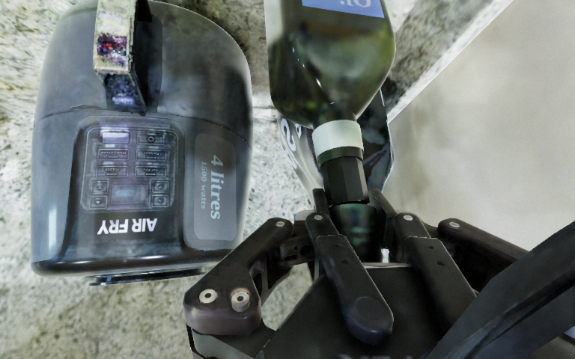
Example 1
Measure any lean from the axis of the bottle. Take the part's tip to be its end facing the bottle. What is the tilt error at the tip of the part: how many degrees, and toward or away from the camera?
6° away from the camera
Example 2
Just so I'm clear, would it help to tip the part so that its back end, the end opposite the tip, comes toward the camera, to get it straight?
No
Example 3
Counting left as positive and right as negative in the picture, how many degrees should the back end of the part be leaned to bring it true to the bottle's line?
-4°
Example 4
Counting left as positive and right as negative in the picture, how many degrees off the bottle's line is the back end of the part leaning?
4°
